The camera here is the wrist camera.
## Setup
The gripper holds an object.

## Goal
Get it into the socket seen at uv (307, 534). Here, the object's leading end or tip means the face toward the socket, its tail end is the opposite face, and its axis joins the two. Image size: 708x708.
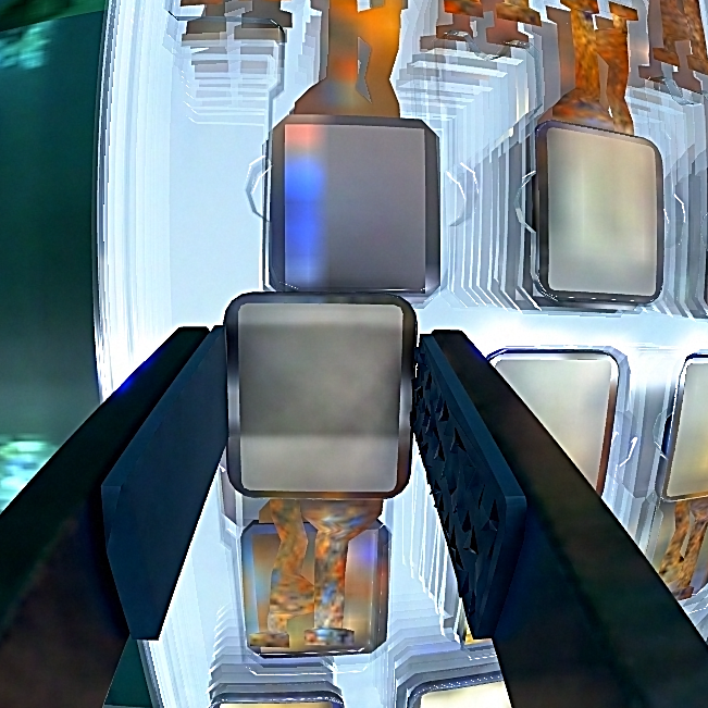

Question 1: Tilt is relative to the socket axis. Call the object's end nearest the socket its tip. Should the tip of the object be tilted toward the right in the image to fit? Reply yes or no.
no
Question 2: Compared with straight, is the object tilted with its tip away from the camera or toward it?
It's tilted with its tip away from the camera.
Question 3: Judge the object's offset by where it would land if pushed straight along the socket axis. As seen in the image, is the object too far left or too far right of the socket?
Too far right
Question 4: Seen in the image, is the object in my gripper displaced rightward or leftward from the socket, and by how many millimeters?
Rightward, 6 mm
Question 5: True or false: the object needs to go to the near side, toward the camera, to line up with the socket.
False
